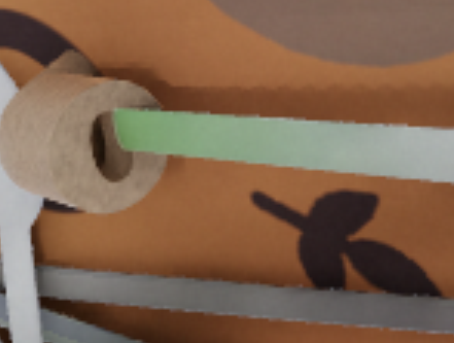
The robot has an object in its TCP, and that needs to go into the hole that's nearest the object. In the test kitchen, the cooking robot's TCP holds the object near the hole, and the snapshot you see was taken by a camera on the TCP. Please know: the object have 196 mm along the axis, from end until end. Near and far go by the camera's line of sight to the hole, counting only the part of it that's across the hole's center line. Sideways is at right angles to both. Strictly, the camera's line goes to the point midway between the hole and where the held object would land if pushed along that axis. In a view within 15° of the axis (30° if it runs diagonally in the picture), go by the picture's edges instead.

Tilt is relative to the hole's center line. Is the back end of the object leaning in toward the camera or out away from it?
away

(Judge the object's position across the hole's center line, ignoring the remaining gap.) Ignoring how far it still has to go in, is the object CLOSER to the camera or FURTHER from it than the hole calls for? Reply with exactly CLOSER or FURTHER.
CLOSER

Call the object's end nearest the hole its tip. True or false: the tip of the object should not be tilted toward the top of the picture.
False

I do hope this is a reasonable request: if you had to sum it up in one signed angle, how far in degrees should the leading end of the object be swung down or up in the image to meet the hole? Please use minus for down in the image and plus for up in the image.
+4°

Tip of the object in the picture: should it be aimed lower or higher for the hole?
higher

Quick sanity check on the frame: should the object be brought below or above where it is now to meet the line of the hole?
Below

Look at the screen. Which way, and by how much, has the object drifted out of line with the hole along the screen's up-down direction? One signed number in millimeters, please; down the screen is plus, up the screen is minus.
-3.6 mm

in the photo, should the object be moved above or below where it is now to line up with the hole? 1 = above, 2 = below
2
